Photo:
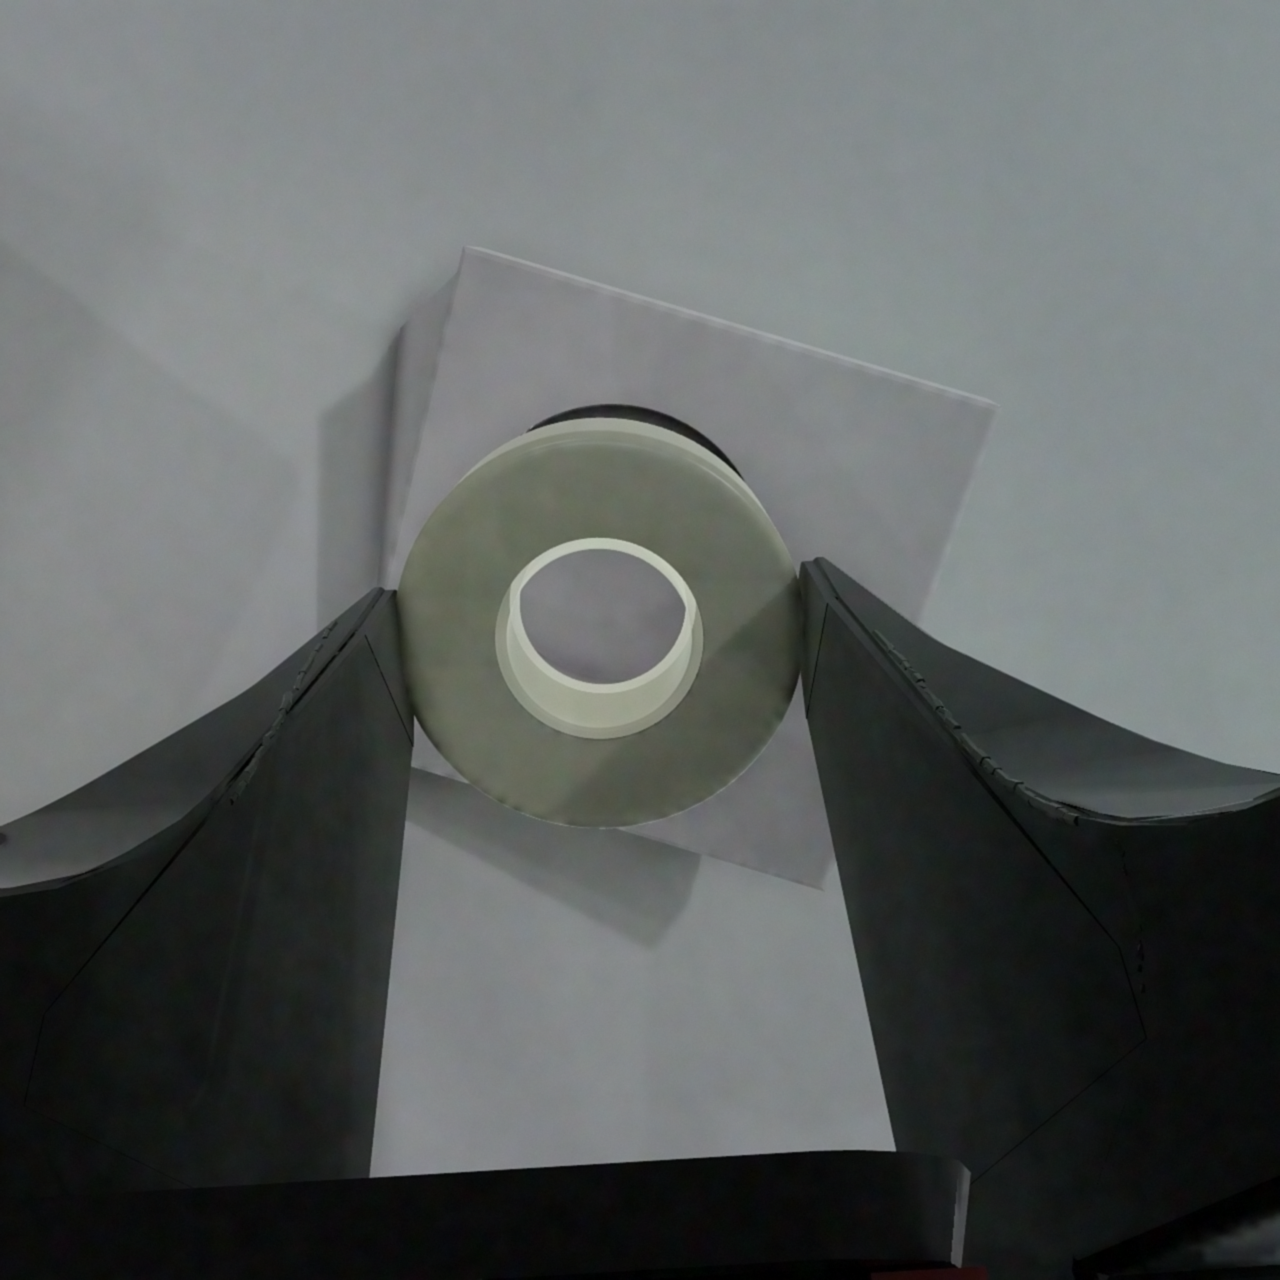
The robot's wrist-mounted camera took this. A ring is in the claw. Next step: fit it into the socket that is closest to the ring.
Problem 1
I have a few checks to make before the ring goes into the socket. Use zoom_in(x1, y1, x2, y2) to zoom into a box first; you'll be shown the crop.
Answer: zoom_in(310, 220, 1050, 960)
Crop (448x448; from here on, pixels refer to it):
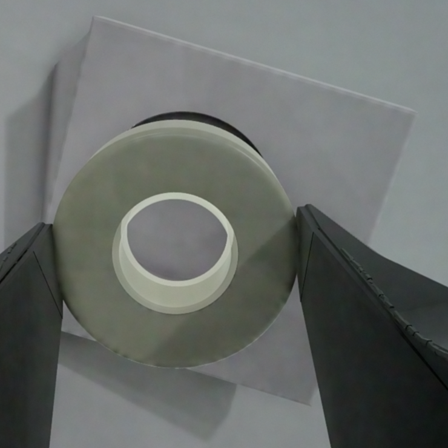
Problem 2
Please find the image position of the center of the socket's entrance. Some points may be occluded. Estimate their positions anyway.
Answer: (183, 203)
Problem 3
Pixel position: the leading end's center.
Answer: (177, 232)
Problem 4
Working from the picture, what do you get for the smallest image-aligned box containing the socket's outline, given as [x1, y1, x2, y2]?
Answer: [94, 111, 275, 289]
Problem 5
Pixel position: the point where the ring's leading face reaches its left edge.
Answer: (65, 232)
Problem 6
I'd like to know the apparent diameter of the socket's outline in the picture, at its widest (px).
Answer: 182
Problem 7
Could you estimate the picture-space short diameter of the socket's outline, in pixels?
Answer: 176
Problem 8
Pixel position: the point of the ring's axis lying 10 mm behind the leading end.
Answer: (176, 244)
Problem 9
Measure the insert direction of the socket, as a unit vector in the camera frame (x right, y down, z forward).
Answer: [0.09, -0.27, 0.96]
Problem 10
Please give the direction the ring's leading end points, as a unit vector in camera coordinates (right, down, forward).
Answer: [0.00, -0.26, 0.97]
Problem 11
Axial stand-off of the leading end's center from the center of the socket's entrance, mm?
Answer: Hard to tell from nearly end-on: roughly 39 to 62 mm. A look from the side would settle it.
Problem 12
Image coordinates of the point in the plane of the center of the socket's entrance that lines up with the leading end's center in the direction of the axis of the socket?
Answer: (200, 185)
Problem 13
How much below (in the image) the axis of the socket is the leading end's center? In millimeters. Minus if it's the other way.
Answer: -5.2
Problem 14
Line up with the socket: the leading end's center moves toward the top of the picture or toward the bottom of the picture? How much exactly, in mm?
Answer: 5.2 mm down
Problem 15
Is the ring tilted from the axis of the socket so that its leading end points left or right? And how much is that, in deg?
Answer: 6 deg left
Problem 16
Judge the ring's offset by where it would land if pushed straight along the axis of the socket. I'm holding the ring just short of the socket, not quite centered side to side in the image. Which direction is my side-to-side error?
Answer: Rightward.
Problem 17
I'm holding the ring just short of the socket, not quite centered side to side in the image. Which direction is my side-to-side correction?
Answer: Leftward.
